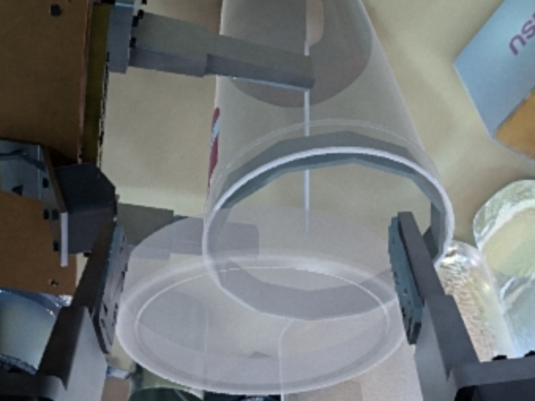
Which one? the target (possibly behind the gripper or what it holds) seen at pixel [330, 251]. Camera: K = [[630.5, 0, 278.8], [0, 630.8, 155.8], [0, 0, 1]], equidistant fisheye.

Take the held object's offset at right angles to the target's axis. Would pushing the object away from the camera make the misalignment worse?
No

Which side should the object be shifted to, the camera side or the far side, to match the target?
The far side, 4.2 mm.

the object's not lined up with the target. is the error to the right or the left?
to the left

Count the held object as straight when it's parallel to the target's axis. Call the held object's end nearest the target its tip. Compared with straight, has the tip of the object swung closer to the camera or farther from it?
closer

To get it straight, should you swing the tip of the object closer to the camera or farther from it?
farther

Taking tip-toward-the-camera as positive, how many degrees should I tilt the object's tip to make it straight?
-5 degrees

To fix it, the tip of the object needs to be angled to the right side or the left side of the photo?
It needs to be angled to the left side.

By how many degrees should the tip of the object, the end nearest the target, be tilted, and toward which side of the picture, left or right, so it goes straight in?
2° to the left
